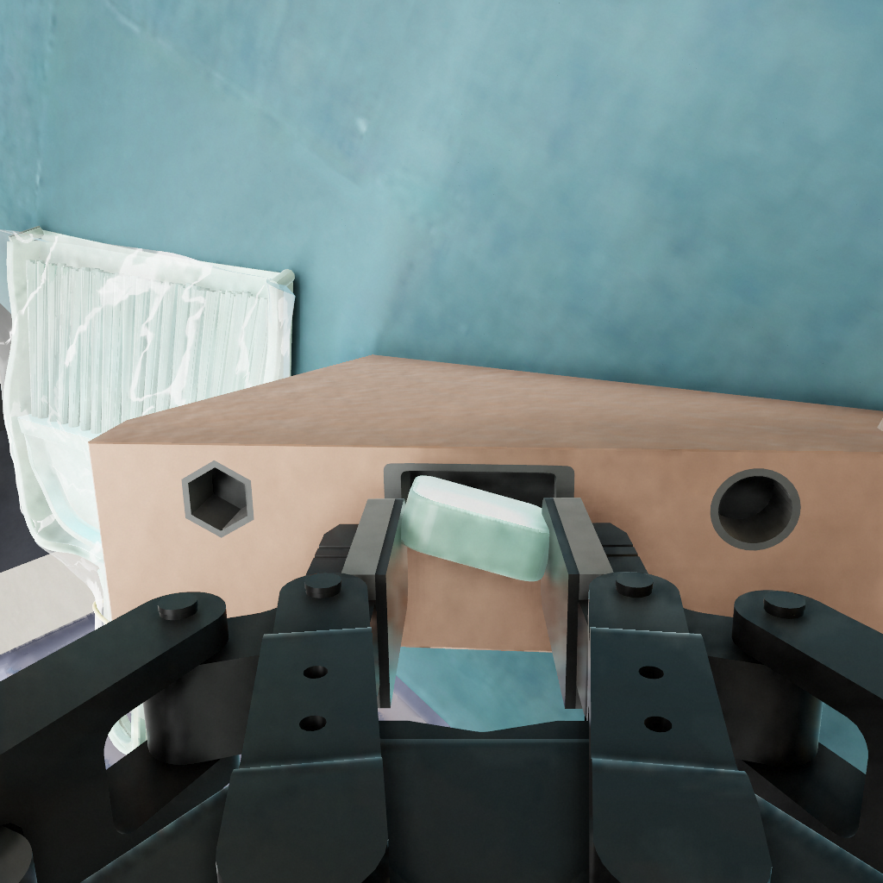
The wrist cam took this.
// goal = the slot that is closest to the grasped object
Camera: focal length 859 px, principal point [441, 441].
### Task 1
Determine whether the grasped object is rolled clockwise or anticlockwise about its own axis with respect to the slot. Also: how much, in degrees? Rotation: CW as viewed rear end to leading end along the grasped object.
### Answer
16° clockwise
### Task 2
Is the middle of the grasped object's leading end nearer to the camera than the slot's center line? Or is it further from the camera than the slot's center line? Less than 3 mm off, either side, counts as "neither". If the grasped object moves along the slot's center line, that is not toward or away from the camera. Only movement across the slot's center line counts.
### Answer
neither
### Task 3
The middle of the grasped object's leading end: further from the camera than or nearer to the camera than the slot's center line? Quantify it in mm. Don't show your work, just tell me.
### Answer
0.6 mm further
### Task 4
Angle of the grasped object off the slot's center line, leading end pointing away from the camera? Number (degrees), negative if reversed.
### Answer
10
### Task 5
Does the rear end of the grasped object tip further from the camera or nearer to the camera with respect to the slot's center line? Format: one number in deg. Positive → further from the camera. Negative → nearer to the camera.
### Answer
-10
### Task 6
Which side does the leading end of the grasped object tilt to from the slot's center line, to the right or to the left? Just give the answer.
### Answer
Left
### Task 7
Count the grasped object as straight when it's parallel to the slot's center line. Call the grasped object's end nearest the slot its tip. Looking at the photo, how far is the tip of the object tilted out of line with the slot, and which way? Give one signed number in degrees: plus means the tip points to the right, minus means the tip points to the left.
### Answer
-2°
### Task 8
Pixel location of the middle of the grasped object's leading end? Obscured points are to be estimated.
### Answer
[476, 513]
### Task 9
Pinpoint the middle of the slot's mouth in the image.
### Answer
[478, 504]
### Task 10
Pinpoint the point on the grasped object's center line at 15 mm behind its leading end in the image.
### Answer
[476, 530]
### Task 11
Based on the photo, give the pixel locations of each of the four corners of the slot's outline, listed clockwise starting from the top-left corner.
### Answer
[400, 470], [556, 472], [555, 538], [402, 535]
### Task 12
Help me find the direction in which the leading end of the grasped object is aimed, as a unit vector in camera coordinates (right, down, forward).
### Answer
[0.03, -0.11, 0.99]
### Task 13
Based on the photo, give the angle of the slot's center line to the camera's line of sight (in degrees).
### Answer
20
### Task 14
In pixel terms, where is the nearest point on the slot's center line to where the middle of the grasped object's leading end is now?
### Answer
[476, 511]
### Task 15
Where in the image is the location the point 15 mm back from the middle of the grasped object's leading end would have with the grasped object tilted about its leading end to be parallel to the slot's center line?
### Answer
[471, 543]
